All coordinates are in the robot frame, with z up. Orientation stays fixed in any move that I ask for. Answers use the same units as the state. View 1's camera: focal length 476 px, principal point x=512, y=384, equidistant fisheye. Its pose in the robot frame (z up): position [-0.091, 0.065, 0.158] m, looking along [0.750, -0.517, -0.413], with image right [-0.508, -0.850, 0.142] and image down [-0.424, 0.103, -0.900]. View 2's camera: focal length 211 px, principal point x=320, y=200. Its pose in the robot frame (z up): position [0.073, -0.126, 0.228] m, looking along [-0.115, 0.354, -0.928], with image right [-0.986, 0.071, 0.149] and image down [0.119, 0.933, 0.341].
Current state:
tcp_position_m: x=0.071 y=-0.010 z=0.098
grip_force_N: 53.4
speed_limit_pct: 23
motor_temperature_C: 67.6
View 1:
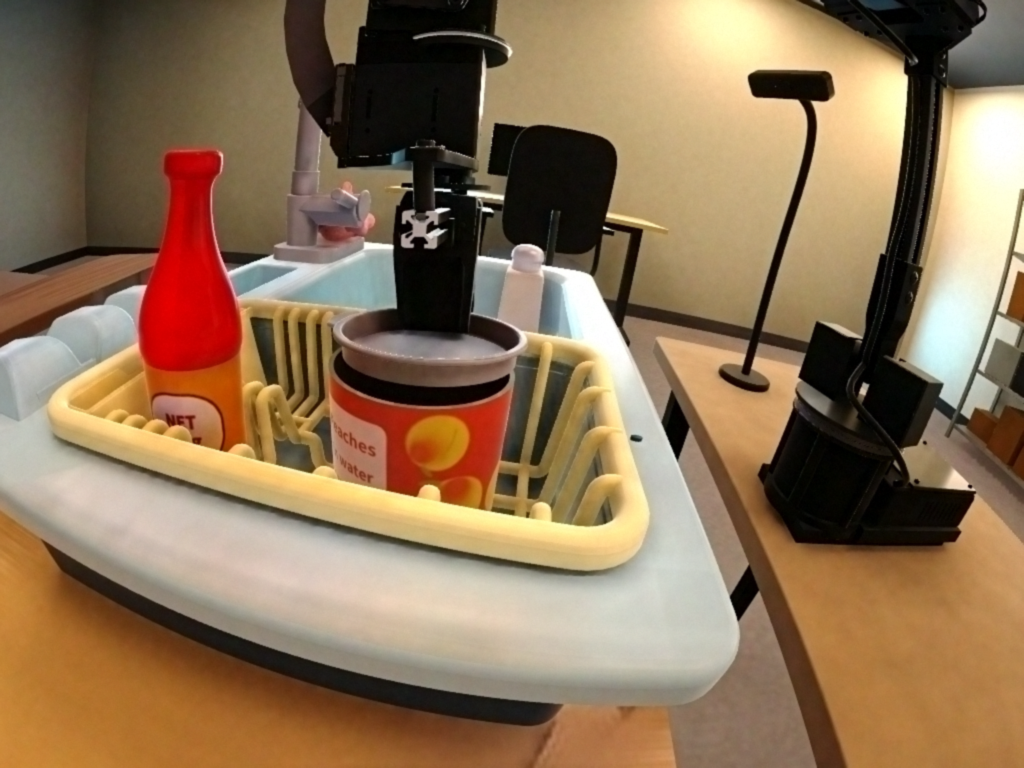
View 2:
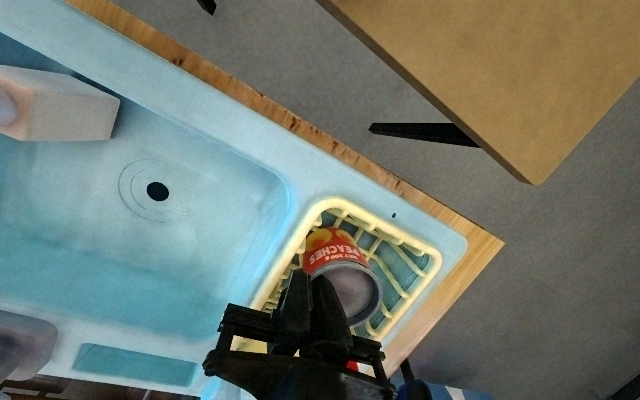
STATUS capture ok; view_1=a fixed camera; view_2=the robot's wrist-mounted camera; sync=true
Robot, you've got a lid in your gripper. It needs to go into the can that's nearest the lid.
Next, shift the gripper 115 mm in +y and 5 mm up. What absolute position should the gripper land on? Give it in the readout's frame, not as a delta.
x=0.071 y=0.105 z=0.103
